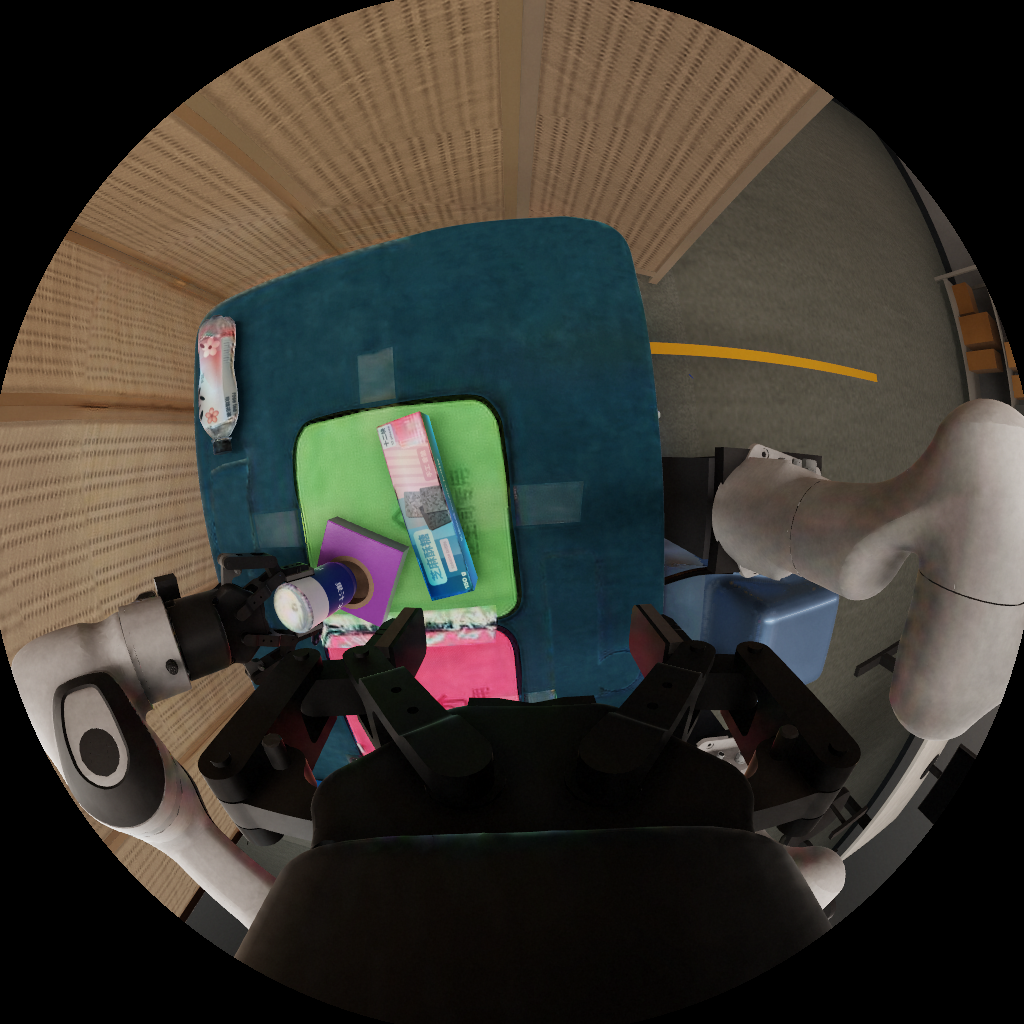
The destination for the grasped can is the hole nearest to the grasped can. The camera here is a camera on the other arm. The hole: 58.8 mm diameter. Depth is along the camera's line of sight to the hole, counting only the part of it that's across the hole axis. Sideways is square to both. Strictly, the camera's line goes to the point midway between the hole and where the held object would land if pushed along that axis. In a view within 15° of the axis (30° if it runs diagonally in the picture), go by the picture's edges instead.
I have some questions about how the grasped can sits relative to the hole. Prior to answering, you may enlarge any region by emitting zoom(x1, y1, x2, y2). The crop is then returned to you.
zoom(270, 540, 390, 660)
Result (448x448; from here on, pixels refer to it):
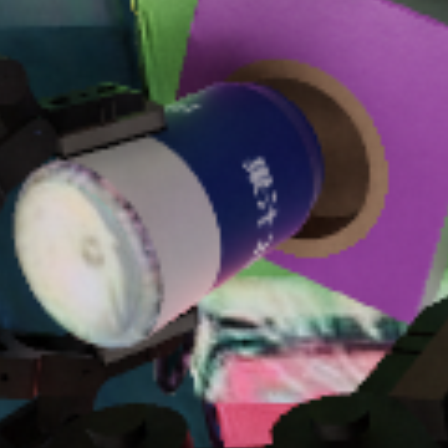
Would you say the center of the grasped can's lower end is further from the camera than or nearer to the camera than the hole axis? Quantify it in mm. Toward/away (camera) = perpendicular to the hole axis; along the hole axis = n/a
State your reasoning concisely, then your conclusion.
Leading end at (263, 153), hole at (291, 160)
Gap along the axis ≈ 10.0 mm
Pushed straight in, it lands at (275, 144)
Its miss has a component of 3.5 px further from the camera
Scale that way ≈ 2.39 px/mm
Offset = 3.5 / 2.39 = 1.5 mm
=> further, 1.5 mm
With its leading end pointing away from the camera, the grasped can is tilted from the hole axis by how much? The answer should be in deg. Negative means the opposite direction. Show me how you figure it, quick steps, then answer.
Leading end at (263, 153)
50 mm back along its center line: (177, 203)
If it were straight, that would be at (195, 206)
The difference has a component of 13.6 px further from the camera
At about 2.5 px/mm, that's 13.6 / 2.5 = 5.4 mm
Its tail end leans asin(5.4 / 50) = 6° that way, so its leading end points nearer to the camera
=> -6
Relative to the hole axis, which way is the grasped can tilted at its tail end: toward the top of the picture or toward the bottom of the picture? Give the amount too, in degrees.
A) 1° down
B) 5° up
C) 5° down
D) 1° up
B
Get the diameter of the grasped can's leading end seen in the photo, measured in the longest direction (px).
146 px
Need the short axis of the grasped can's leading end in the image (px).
108 px
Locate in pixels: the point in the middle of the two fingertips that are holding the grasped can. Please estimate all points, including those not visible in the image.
(159, 213)
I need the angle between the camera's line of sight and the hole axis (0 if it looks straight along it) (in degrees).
32°
